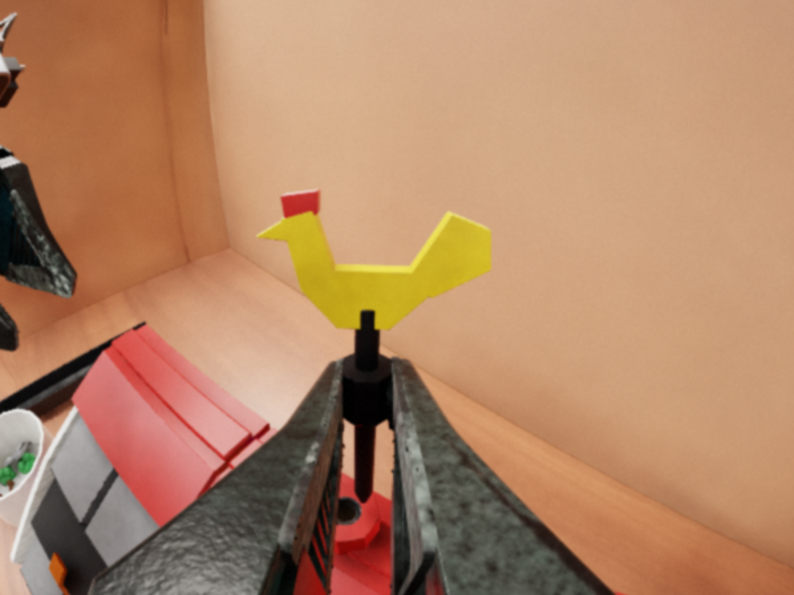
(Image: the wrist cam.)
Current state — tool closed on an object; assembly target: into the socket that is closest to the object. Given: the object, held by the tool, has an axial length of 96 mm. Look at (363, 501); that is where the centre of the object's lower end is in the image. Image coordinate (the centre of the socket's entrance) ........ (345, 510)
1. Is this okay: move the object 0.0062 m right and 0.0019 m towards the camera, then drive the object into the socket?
Not yet. That move goes the wrong way. Tilt the object's upper end 13.6 degrees towards the camera, pivoting on its leading end. Shift the object 0.0062 m left and 0.0019 m towards the camera. Then push it straight in.
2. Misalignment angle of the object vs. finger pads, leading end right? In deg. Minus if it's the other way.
-0.1
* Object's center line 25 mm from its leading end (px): (364, 449)
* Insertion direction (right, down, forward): [-0.01, 0.84, 0.54]
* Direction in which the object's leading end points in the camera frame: [-0.03, 0.95, 0.32]
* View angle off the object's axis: 37.6 degrees
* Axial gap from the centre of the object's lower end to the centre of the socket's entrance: 0.0037 m
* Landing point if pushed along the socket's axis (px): (363, 505)
